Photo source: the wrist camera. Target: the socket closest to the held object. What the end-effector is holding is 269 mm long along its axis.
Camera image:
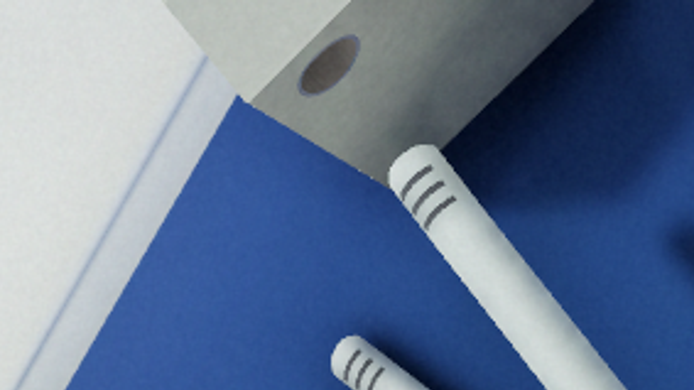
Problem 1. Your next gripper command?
Move the held object 4 mm toward the camera. Then slide it straight in.

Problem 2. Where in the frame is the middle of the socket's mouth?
[329, 66]

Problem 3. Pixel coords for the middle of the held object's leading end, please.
[408, 161]

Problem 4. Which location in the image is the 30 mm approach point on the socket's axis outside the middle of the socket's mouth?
[470, 232]
